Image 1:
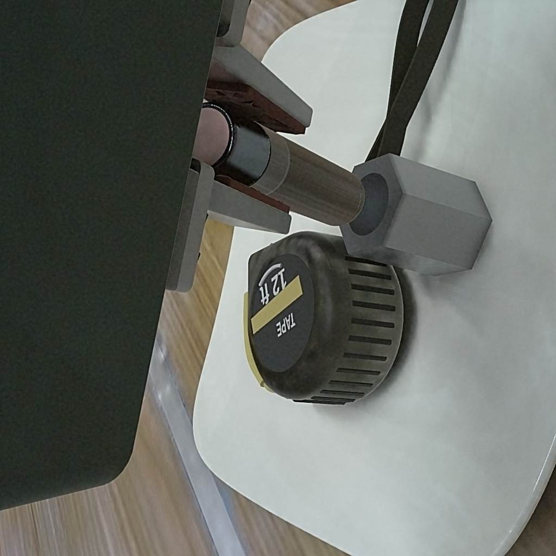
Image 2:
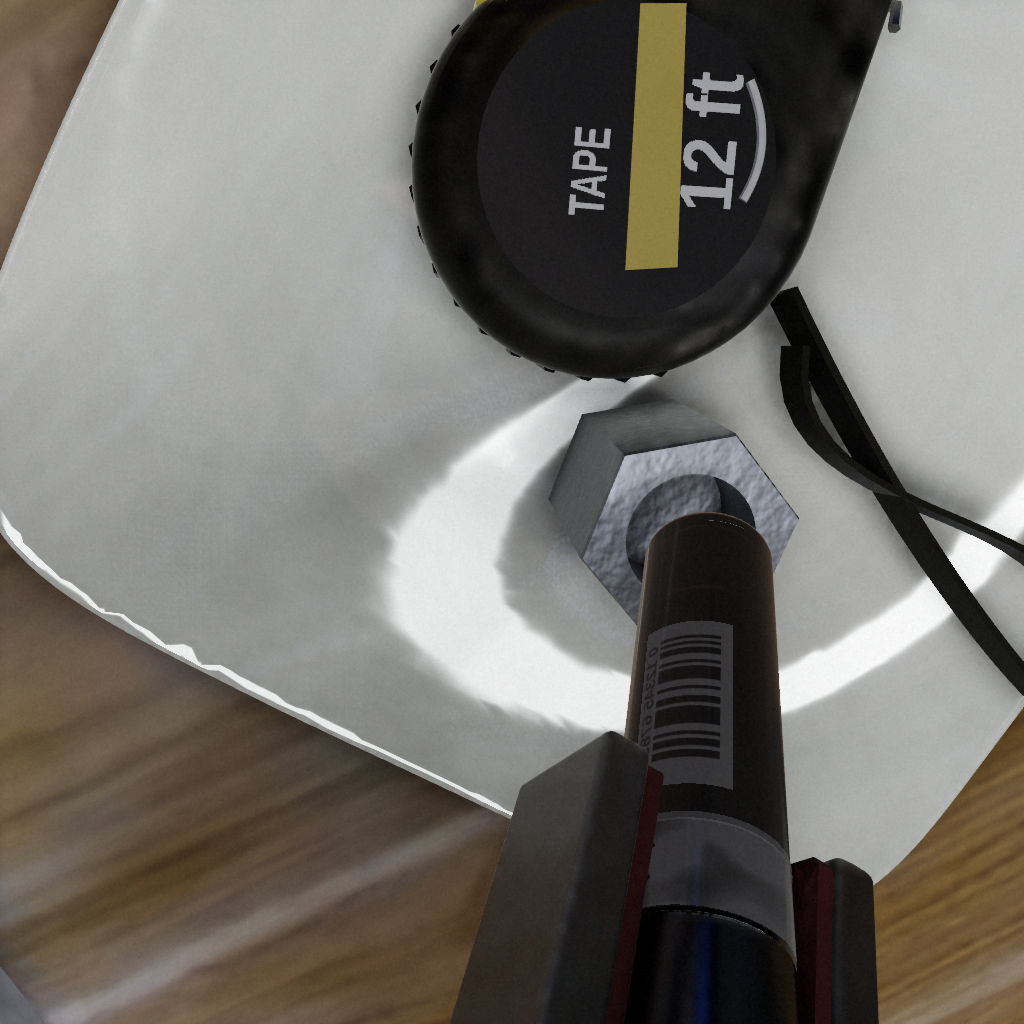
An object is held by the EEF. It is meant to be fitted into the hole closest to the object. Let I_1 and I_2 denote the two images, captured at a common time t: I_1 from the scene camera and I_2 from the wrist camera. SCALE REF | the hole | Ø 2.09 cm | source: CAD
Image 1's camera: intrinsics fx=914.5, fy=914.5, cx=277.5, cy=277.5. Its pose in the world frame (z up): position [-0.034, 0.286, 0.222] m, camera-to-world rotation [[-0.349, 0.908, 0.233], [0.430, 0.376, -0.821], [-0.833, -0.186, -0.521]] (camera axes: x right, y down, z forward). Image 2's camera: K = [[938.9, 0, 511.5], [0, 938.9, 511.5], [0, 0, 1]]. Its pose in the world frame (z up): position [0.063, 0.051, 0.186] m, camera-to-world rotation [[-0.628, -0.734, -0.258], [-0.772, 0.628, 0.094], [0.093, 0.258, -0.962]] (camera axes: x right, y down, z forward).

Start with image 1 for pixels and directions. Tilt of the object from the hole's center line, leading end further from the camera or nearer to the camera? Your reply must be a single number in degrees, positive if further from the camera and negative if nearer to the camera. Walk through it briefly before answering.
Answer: If it were straight, the object would be seen about 56° from end-on
It's seen about 28° from end-on
Its rear end leans 56 - 28 = 28° nearer to the camera, so its leading end points further from the camera
Answer: 28
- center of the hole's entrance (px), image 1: (367, 204)
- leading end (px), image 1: (340, 198)
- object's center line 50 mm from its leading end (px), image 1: (259, 163)
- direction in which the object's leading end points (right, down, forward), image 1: [0.49, 0.12, 0.86]
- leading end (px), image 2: (707, 557)
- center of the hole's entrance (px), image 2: (691, 538)
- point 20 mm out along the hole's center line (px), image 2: (731, 580)
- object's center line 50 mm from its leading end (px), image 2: (698, 865)
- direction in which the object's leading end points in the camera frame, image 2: [0.18, -0.61, 0.77]
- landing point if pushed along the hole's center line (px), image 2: (687, 536)
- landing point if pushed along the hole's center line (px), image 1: (367, 206)
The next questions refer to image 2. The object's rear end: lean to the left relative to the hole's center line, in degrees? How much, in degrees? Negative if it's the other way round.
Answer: 15
